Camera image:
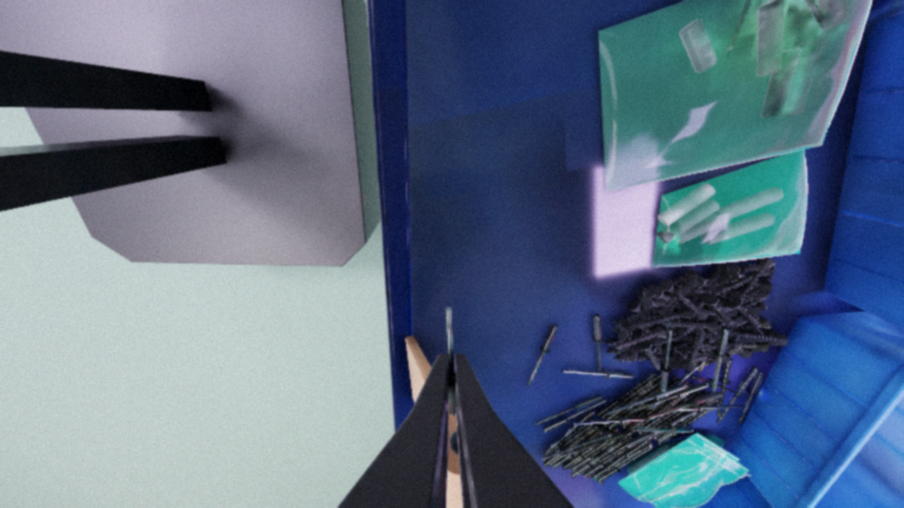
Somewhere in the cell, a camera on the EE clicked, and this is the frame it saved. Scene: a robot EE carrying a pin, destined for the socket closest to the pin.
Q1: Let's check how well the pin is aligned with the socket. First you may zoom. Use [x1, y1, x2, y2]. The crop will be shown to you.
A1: [370, 330, 530, 490]
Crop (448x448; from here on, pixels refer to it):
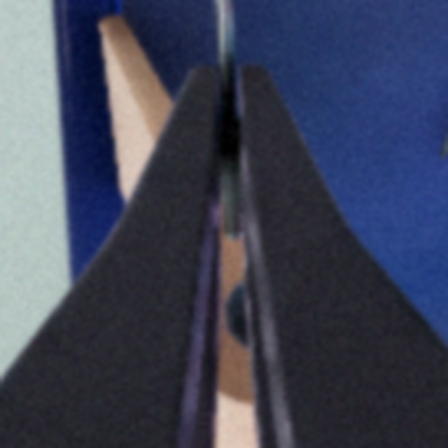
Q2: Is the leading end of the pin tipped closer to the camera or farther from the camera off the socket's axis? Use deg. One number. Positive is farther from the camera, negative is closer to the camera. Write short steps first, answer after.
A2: If it were straight, the pin would be seen about 36° from end-on
It's seen about 37° from end-on
Its rear end leans 37 - 36 = 1° farther from the camera, so its leading end points closer to the camera
=> -1
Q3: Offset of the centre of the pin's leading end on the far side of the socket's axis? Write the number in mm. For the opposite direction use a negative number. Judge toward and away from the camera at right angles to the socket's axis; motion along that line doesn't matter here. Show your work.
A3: Leading end at (235, 233), socket at (261, 312)
Gap along the axis ≈ 11.1 mm
Pushed straight in, it lands at (237, 286)
Its miss has a component of 26.2 px farther from the camera
Scale that way ≈ 7.07 px/mm
Offset = 26.2 / 7.07 = 3.7 mm
=> 3.7
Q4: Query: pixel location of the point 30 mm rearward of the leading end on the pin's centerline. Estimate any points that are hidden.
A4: (226, 64)
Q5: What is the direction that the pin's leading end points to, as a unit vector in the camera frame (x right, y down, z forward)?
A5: [0.04, 0.91, 0.42]
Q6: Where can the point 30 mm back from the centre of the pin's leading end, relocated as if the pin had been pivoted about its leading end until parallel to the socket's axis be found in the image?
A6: (228, 65)
